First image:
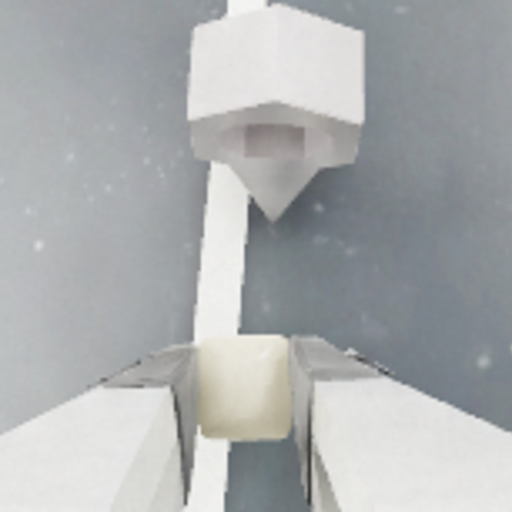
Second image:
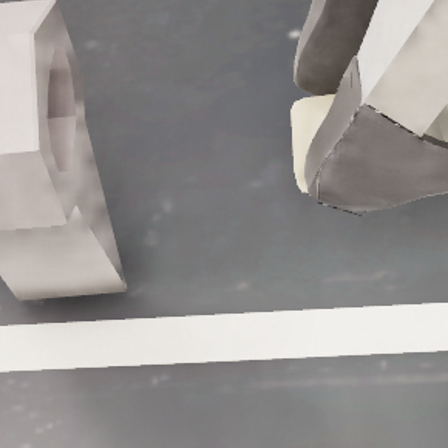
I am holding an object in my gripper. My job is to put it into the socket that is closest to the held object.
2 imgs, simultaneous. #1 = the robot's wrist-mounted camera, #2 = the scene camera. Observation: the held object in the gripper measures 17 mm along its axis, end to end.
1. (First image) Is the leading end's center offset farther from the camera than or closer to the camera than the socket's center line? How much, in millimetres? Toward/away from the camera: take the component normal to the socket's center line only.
Farther, 7.9 mm
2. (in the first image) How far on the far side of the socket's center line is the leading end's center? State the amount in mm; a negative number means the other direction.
7.9
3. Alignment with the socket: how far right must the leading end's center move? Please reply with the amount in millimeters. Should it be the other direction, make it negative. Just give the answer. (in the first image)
4.1
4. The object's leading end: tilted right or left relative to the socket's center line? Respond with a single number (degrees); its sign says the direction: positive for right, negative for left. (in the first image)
-4
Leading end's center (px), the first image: (243, 337)
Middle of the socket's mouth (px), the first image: (274, 142)
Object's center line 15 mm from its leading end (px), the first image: (245, 425)
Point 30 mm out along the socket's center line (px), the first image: (268, 312)
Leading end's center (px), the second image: (294, 147)
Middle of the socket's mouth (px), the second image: (61, 110)
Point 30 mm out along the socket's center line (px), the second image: (268, 91)
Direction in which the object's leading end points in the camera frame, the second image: [-0.99, 0.13, 0.03]
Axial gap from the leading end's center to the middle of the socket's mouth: 32.6 mm
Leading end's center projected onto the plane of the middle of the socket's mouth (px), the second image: (72, 167)
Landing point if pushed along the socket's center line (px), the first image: (250, 158)
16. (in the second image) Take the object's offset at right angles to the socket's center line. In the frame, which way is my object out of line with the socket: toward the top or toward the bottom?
bottom
